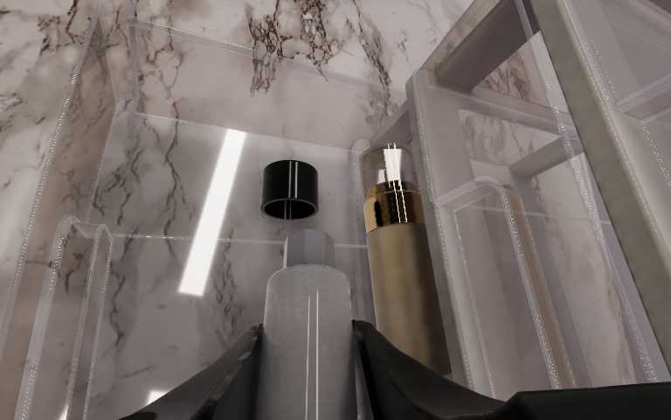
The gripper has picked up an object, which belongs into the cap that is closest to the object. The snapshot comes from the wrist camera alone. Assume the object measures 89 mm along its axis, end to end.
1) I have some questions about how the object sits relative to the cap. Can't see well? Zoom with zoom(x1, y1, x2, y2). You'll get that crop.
zoom(140, 60, 500, 420)
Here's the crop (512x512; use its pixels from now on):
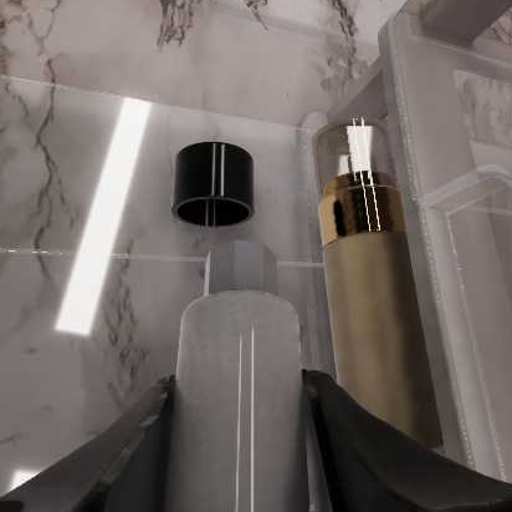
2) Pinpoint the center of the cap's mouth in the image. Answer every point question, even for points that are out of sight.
(213, 213)
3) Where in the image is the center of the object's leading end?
(241, 259)
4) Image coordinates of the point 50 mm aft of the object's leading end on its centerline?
(238, 424)
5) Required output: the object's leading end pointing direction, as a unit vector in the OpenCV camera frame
[-0.03, -0.80, 0.60]
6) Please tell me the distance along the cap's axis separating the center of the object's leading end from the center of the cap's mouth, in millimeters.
17 mm
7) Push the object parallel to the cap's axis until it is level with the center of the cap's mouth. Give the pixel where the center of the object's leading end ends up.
(240, 208)
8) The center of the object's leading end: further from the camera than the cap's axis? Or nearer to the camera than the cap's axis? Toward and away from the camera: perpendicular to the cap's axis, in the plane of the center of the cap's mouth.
nearer
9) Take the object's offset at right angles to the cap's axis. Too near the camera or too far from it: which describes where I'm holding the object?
Too near the camera.
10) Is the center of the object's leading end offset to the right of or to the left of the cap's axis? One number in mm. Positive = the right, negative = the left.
9
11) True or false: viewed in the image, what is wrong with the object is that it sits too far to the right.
True
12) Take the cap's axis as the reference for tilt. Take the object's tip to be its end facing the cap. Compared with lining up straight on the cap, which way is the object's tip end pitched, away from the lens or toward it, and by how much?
Away from the lens, 14.7°
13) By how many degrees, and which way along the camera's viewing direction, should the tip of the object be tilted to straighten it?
14.7° toward the camera
